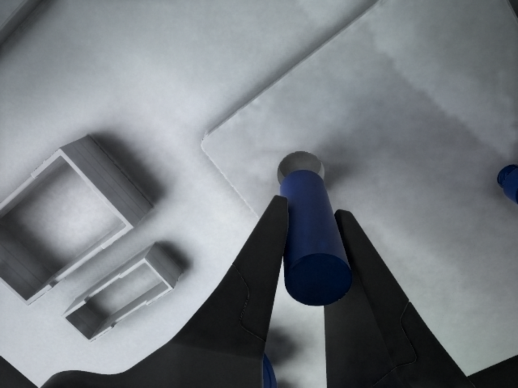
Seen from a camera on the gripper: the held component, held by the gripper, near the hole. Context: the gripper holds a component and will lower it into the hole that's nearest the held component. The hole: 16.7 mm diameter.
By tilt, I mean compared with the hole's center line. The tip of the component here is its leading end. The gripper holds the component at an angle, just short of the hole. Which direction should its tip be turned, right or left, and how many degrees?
Right, 2.5 degrees
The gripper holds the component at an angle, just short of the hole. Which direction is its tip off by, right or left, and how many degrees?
Left, 2.5 degrees
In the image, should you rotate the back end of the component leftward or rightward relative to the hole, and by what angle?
Leftward, 2.5°
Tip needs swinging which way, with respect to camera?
Away from the camera.
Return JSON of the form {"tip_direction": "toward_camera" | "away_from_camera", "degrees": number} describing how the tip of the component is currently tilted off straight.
{"tip_direction": "toward_camera", "degrees": 6.0}
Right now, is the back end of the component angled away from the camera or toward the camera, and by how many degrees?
Away from the camera, 6.0 degrees
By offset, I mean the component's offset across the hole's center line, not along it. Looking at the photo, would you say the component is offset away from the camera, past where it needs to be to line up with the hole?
Yes
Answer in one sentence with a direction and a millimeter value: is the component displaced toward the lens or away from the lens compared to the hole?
It is displaced 4 mm away from the lens.
